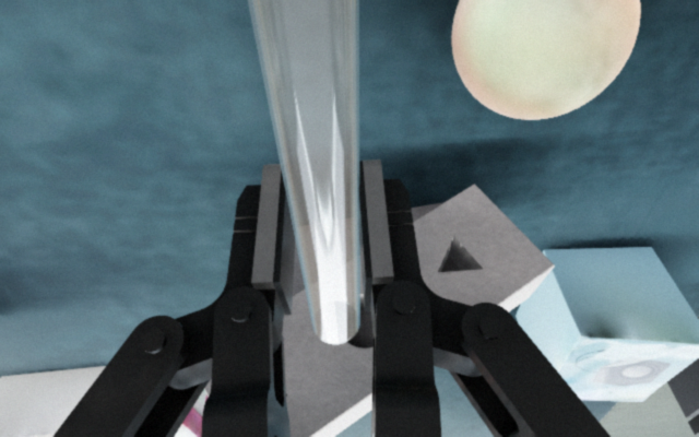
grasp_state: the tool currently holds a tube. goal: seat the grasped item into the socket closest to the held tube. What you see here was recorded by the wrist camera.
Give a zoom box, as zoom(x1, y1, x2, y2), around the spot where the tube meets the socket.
zoom(220, 230, 410, 420)
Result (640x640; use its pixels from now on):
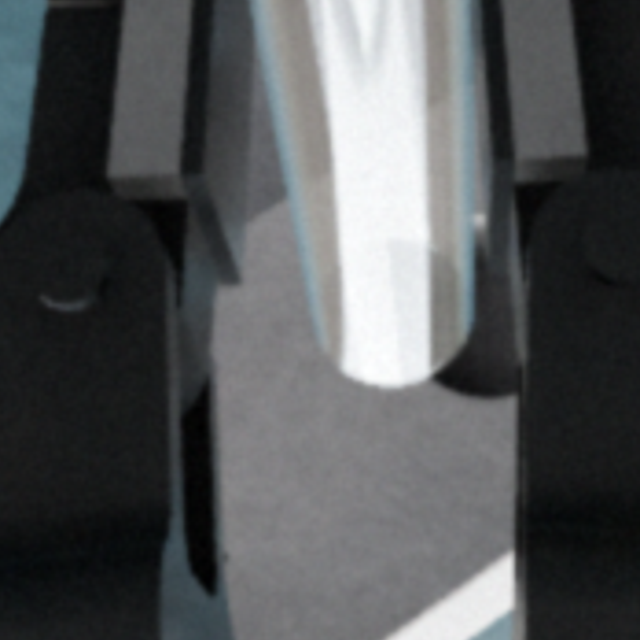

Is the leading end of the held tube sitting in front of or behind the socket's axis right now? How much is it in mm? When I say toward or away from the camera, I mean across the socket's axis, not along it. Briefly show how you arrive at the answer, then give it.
Leading end at x=393, y=309, socket at x=488, y=303
Gap along the axis ≈ 7.8 mm
Pushed straight in, it lands at x=398, y=327
Its miss has a component of 4.2 px toward the viewer
Scale that way ≈ 7.69 px/mm
Offset = 4.2 / 7.69 = 0.5 mm
=> 0.5 mm in front

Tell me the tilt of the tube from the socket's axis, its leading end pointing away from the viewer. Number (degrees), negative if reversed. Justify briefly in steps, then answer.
If it were straight, the tube would be seen about 18° from end-on
It's seen about 25° from end-on
Its tail end leans 25 - 18 = 7° away from the viewer, so its leading end points toward the viewer
=> -7

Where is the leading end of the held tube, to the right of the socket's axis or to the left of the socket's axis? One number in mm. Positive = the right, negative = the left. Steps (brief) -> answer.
Leading end at x=393, y=309, socket at x=488, y=303
Gap along the axis ≈ 7.8 mm
Pushed straight in, it lands at x=398, y=327
Its miss has a component of 93.1 px to the left
Scale that way ≈ 7.81 px/mm
Offset = 93.1 / 7.81 = 11.9 mm
=> -11.9

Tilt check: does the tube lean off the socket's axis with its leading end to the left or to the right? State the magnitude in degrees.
4° left

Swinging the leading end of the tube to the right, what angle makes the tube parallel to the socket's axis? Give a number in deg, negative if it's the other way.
4
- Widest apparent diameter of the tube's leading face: 162 px
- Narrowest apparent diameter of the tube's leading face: 149 px
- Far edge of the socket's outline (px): x=469, y=216
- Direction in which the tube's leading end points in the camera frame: [0.02, 0.61, 0.79]
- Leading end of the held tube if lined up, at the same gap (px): x=486, y=284
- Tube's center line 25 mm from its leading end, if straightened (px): x=372, y=240
